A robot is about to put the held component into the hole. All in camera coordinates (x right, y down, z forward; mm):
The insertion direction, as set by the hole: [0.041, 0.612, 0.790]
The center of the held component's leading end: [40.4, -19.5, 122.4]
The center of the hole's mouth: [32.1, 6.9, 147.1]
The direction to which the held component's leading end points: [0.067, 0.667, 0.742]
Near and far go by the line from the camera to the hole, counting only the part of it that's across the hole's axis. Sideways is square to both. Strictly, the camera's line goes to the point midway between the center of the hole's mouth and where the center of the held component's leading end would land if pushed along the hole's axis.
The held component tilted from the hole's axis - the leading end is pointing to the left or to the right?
Right

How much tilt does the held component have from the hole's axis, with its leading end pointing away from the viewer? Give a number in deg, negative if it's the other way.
-3

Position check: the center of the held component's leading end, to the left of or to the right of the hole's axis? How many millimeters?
Right, 7.2 mm

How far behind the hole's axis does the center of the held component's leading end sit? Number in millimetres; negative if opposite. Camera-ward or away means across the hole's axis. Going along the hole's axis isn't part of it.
8.7
